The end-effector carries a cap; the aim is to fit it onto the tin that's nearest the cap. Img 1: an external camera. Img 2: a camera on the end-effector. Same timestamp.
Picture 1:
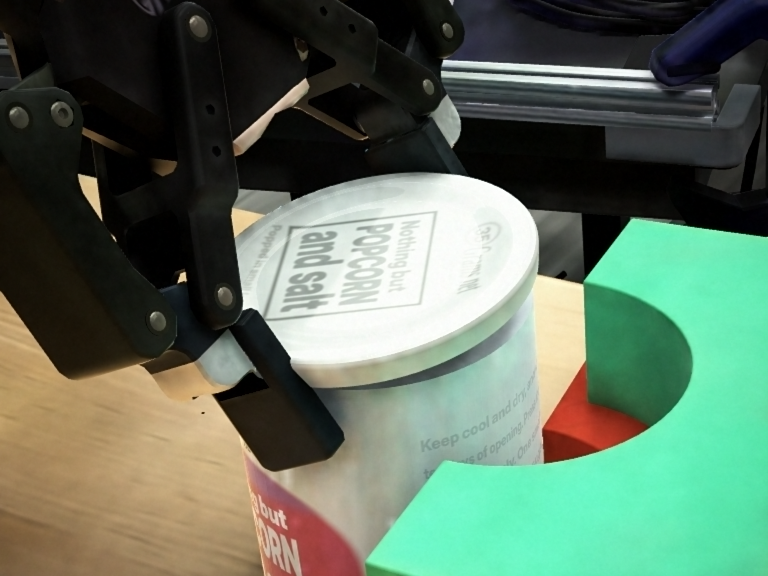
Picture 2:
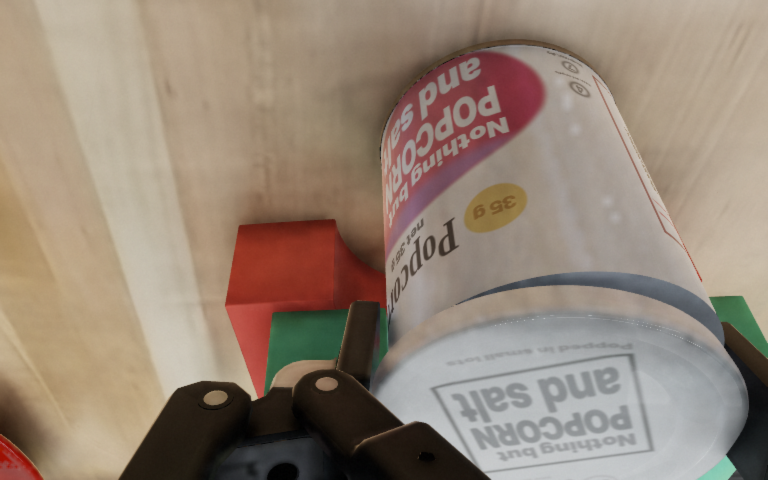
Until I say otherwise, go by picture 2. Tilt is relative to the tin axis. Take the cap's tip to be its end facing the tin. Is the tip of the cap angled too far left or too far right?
Too far right
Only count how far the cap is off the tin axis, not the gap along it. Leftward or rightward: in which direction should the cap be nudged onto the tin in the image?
Rightward
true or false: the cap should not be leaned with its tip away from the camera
true
